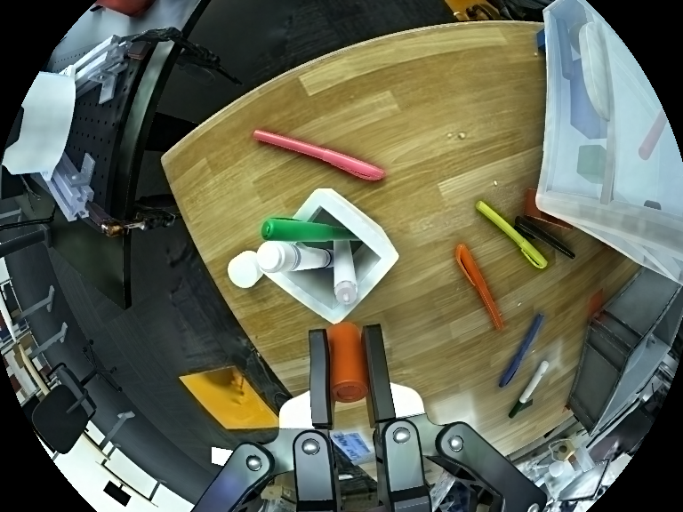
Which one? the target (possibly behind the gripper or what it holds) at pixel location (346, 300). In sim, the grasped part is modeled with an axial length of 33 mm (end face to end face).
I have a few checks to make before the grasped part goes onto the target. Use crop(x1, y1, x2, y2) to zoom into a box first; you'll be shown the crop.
crop(300, 260, 430, 390)
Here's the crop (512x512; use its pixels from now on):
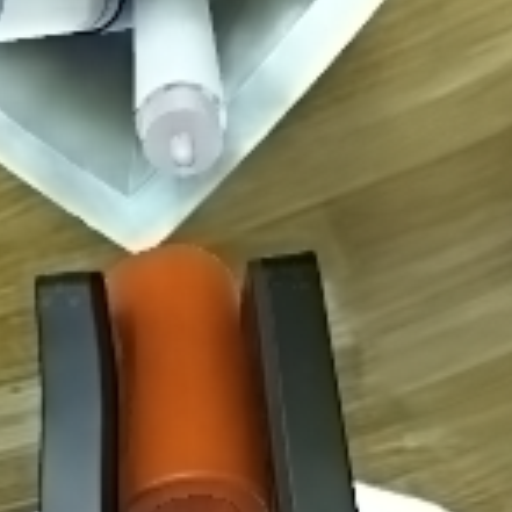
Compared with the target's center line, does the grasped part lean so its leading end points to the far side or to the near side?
near side
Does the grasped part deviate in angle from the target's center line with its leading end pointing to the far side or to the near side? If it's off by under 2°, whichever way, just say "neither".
near side
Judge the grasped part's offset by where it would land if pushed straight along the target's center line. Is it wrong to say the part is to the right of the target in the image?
Yes
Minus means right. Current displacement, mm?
0.9 mm
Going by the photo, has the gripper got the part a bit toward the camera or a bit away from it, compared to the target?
A bit away from the camera, 2.3 mm.
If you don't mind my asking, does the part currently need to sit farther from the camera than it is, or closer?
closer
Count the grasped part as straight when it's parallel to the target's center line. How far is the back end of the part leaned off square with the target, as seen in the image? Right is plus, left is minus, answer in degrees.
6.2°
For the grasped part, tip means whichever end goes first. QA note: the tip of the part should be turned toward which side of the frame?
Right
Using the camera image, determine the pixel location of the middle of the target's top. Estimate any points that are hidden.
(183, 161)
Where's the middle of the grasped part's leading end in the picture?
(169, 295)
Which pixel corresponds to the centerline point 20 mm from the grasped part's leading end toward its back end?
(182, 422)
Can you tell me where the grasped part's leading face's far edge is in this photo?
(165, 343)
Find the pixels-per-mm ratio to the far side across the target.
6.1
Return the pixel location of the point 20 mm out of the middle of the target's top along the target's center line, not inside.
(180, 231)
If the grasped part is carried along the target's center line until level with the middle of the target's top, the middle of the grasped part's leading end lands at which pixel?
(176, 174)
